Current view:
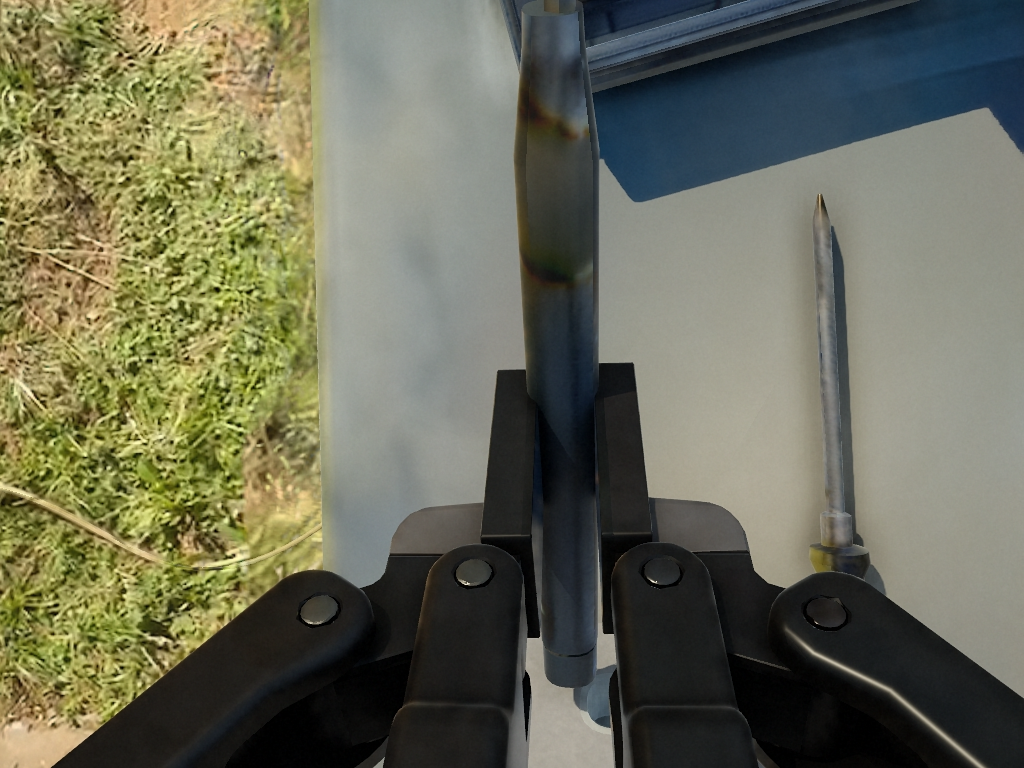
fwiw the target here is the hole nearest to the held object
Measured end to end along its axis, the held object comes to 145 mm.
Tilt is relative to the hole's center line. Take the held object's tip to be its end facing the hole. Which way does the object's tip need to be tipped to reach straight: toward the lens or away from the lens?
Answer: Toward the lens, by 4.2°.
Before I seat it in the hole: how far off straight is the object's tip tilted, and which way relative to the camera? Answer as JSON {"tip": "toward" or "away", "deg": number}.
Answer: {"tip": "away", "deg": 4.2}
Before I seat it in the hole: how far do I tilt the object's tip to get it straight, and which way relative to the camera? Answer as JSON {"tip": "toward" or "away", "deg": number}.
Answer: {"tip": "toward", "deg": 4.2}
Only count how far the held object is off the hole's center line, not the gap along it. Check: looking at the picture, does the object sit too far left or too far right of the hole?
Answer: Too far left
